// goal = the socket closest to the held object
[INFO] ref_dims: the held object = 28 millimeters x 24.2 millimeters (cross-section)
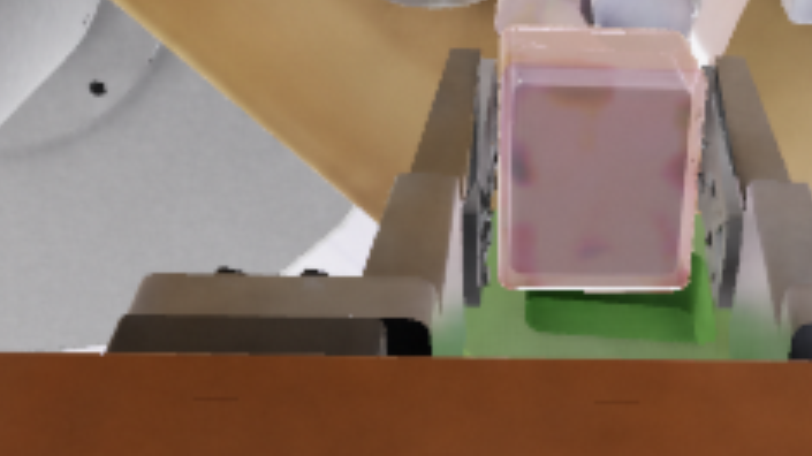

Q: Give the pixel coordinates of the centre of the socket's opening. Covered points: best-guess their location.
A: x=619, y=289
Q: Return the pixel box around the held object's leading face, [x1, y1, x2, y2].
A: [496, 223, 690, 295]
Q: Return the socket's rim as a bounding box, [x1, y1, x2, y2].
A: [524, 238, 719, 345]
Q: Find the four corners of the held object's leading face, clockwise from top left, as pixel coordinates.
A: x=496, y=223, x=669, y=226, x=690, y=295, x=497, y=293
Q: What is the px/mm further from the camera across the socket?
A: 3.4
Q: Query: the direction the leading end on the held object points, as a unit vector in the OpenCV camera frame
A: [-0.07, 0.91, 0.42]
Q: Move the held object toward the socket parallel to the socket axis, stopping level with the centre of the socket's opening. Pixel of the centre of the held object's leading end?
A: x=581, y=314
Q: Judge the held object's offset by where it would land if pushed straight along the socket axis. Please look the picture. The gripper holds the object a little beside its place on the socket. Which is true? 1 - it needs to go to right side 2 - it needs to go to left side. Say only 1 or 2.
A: 1
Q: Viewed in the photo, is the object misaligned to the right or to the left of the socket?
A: Left
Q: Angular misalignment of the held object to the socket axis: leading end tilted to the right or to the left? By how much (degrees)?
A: Right, 4°
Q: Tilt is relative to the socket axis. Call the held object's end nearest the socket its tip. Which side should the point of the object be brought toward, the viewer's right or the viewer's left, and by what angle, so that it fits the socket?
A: The viewer's left, 4°
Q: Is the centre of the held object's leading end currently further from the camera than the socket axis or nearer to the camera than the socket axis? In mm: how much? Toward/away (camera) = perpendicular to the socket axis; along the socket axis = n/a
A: Nearer, 8.5 mm
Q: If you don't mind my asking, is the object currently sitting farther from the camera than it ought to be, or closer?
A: closer
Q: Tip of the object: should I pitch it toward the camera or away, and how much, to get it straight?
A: Away, 7°
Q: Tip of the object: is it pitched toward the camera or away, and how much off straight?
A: Toward, 7°
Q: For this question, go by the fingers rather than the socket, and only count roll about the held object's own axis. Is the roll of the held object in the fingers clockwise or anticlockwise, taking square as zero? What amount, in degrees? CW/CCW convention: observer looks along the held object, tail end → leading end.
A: Anticlockwise, 3°
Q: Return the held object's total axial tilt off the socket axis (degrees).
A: 8°
